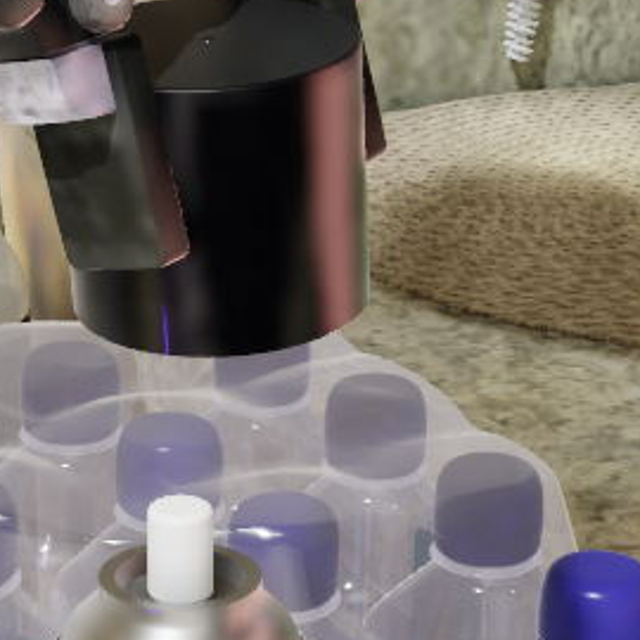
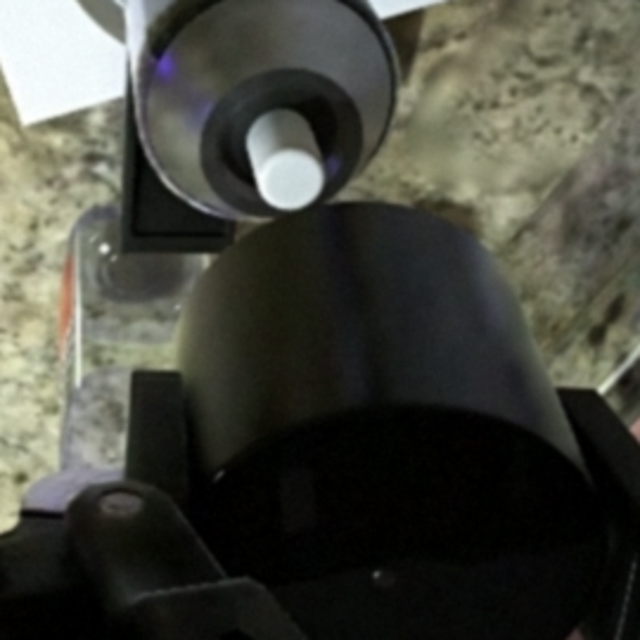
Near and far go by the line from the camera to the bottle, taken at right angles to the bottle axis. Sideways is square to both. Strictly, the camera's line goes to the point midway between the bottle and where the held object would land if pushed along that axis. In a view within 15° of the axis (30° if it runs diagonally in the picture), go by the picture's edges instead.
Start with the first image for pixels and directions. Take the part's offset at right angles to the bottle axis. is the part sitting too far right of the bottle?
yes
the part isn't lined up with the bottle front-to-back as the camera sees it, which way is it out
forward, toward the camera
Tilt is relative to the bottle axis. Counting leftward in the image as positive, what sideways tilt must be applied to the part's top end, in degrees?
-3°
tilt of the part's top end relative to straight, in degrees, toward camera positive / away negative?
+4°
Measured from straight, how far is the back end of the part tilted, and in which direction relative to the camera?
4°, toward the camera
